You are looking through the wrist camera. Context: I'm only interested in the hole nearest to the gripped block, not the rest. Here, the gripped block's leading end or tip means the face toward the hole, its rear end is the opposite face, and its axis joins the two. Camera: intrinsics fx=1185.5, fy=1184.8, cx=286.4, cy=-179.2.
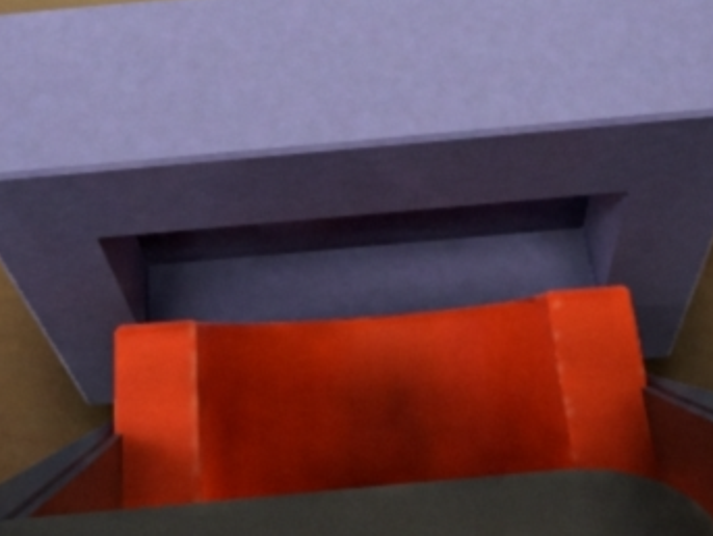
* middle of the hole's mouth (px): (366, 273)
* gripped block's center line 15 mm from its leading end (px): (381, 447)
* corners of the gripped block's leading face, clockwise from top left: (114, 322), (629, 284), (585, 306), (151, 338)
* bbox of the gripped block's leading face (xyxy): [114, 284, 629, 338]
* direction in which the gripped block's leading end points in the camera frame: [-0.06, -0.89, 0.46]
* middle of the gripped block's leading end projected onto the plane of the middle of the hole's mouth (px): (364, 266)
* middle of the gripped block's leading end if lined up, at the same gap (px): (371, 320)

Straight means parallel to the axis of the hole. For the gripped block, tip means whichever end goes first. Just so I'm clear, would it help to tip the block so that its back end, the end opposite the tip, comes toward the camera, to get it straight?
Yes

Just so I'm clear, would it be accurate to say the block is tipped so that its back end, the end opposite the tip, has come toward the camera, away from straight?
No

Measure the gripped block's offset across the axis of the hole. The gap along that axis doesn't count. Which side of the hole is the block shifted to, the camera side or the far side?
The camera side, 2.1 mm.

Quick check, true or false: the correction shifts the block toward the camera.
False

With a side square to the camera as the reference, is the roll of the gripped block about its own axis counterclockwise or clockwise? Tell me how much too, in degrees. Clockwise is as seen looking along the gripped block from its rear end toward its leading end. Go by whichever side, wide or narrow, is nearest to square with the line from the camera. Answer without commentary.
clockwise, 1.2°

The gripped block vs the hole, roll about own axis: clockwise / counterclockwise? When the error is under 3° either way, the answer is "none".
none

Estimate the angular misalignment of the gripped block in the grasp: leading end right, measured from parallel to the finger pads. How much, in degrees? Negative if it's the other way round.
+0.9
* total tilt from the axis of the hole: 17.1°
